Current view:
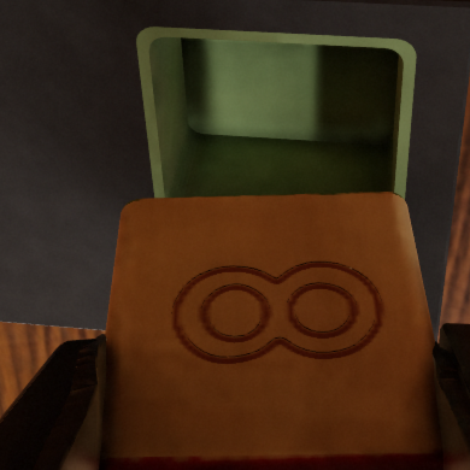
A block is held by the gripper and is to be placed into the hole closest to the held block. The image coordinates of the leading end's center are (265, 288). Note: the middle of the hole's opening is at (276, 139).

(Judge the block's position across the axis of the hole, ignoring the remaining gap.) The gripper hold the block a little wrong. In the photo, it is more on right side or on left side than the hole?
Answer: Right side
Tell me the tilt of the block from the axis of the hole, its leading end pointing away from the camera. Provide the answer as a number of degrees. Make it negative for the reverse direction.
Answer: 2
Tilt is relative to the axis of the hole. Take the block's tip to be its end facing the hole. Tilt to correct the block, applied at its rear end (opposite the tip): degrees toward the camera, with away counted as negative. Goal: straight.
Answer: -2°
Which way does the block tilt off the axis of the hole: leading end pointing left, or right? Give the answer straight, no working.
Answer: left
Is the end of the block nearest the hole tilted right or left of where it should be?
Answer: left
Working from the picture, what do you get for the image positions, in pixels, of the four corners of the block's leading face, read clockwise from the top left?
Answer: (119, 195), (407, 187), (391, 368), (142, 375)
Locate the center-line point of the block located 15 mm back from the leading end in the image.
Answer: (269, 407)
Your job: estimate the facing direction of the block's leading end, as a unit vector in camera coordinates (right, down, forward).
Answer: [-0.02, -0.55, 0.83]
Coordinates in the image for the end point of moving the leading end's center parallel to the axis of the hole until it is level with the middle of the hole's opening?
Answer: (287, 139)
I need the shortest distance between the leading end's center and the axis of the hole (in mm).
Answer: 1.5
